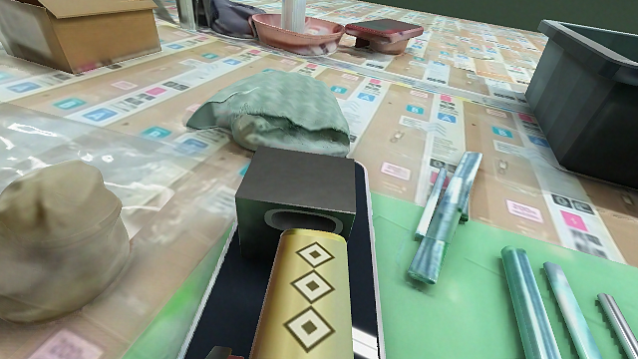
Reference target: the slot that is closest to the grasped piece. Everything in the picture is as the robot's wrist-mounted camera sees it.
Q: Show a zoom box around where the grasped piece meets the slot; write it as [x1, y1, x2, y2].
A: [150, 89, 420, 359]
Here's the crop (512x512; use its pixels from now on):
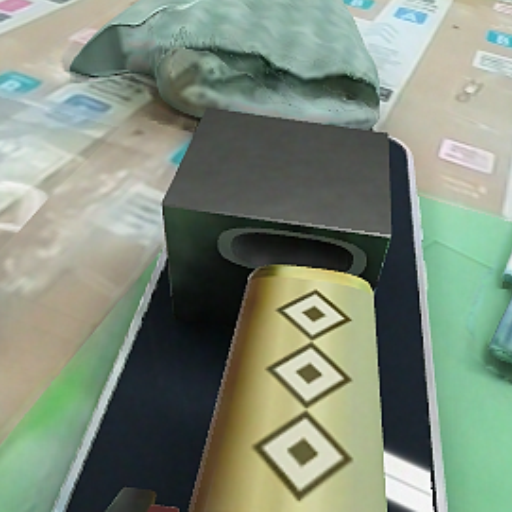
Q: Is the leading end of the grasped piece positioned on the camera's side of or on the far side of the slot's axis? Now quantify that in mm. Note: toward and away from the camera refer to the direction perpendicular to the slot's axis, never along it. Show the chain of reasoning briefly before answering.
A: Leading end at (311, 282), slot at (292, 254)
Gap along the axis ≈ 12.1 mm
Pushed straight in, it lands at (316, 238)
Its miss has a component of 19.3 px towards the camera
Scale that way ≈ 3.18 px/mm
Offset = 19.3 / 3.18 = 6.1 mm
Answer: Camera's side, 6.1 mm
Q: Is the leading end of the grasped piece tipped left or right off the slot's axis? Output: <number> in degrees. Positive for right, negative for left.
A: -1
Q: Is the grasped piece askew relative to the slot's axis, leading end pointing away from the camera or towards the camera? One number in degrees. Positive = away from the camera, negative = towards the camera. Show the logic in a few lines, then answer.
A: Leading end at (311, 282)
30 mm back along its center line: (298, 418)
If it were straight, that would be at (292, 439)
The difference has a component of 18.0 px towards the camera
At about 3.21 px/mm, that's 18.0 / 3.21 = 5.6 mm
Its tail end leans asin(5.6 / 30) = 11° that way, so its leading end points away from the camera
Answer: +11
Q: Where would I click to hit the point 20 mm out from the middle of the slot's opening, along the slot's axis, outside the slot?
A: (279, 332)
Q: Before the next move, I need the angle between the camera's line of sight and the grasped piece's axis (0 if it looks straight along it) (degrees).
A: 40 degrees
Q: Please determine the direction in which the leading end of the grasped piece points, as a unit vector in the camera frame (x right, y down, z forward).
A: [0.05, -0.47, 0.88]
